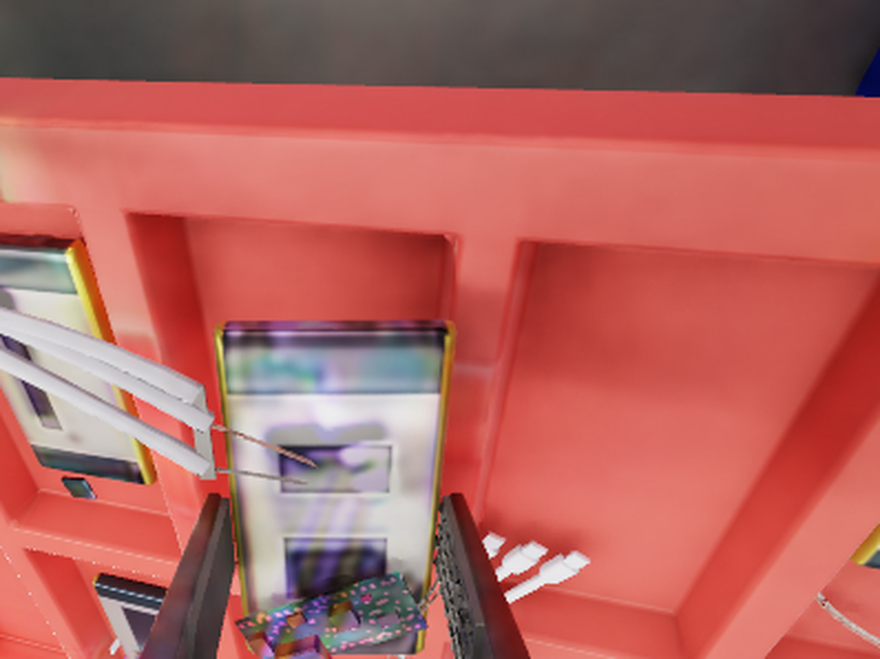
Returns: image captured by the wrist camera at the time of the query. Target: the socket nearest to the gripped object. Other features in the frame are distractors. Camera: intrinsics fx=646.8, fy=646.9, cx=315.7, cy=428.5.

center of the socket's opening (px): (301, 455)
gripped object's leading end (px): (335, 498)
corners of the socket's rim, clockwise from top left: (123, 208), (461, 236), (417, 616), (216, 573)
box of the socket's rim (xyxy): [123, 208, 461, 616]
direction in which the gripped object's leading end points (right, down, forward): [0.03, -0.52, 0.85]
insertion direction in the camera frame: [0.27, -0.66, 0.70]
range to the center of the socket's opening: 21.9 cm
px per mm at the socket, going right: 2.9
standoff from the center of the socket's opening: 26.8 mm
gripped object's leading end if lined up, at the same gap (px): (277, 515)
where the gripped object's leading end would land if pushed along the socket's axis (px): (355, 436)
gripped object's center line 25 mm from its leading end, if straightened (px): (311, 569)
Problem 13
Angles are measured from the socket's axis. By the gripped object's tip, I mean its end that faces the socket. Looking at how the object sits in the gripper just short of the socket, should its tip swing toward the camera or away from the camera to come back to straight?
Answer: Its tip should swing 15° toward the camera.
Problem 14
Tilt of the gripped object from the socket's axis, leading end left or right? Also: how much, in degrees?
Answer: left, 10°
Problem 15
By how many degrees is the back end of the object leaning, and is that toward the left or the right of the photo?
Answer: 10°, toward the right.
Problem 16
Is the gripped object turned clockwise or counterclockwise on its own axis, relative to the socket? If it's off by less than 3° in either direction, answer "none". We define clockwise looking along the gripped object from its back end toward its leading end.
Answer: none
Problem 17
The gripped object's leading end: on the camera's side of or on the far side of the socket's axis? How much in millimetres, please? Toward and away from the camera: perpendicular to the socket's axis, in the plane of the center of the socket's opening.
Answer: camera's side, 17.6 mm
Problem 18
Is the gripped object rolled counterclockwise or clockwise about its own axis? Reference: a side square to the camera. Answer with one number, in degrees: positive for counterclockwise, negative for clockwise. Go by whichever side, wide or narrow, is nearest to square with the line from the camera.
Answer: 0
